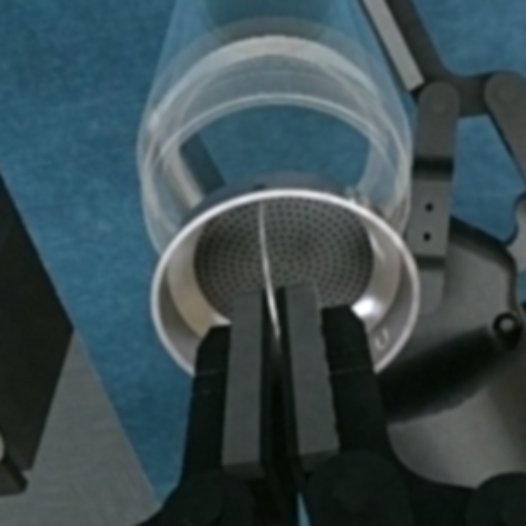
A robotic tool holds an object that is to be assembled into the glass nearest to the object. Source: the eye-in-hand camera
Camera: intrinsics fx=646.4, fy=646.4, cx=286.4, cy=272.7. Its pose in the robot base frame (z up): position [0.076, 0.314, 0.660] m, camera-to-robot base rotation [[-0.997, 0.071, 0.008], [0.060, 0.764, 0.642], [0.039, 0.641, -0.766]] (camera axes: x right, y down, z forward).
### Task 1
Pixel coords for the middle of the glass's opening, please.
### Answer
(277, 216)
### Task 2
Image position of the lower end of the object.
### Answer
(283, 265)
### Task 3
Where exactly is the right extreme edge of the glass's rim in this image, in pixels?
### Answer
(397, 210)
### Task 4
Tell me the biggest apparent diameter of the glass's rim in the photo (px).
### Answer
241
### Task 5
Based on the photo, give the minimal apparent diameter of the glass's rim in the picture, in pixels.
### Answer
197
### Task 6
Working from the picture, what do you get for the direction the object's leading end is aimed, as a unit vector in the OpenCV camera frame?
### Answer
[-0.04, -0.58, 0.82]
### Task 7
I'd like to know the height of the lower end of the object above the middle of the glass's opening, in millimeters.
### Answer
19
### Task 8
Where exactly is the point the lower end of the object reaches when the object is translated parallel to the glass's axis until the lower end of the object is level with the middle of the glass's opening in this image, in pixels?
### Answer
(281, 214)
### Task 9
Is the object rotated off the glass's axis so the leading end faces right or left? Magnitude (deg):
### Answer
0°
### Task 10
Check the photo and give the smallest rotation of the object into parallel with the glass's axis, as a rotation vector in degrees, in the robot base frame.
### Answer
[-5, 0, 0]
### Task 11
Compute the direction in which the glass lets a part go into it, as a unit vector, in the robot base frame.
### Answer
[0.00, 0.00, -1.00]
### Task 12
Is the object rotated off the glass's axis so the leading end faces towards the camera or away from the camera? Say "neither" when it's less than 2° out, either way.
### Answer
Away
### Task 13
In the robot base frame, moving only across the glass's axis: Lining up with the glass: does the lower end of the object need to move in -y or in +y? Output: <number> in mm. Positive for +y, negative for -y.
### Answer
1
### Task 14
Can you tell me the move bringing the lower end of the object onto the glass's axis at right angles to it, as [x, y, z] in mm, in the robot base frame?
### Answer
[0.9, 0.6, 0.0]
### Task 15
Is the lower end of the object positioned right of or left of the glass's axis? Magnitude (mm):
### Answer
1 mm right
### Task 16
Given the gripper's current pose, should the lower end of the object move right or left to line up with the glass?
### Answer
Left
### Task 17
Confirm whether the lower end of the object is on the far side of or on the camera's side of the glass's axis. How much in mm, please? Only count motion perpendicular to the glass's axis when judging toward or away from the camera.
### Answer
1 mm to the camera's side
